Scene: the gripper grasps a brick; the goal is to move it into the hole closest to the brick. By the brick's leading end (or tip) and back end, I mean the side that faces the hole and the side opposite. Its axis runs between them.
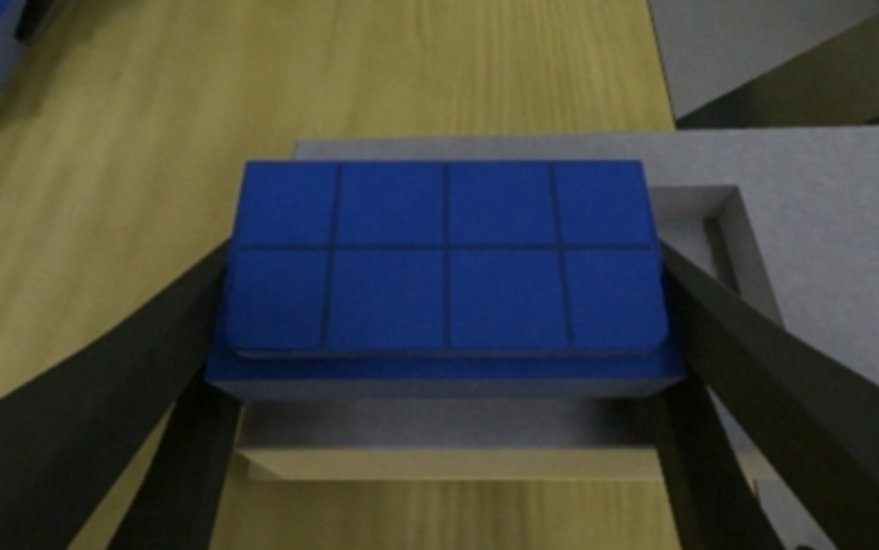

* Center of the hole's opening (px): [577, 277]
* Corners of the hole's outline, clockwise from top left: [396, 191], [738, 184], [804, 385], [384, 388]
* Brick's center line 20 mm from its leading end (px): [445, 256]
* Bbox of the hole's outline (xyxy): [384, 184, 804, 388]
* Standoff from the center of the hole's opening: 7.7 mm
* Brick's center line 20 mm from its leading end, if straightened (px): [437, 244]
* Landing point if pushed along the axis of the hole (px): [446, 309]
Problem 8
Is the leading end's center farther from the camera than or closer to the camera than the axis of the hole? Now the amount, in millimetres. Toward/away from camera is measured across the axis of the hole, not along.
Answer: Closer, 9.0 mm
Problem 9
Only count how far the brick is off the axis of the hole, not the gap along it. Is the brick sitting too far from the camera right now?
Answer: No
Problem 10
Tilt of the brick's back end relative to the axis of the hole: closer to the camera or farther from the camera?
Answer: Closer
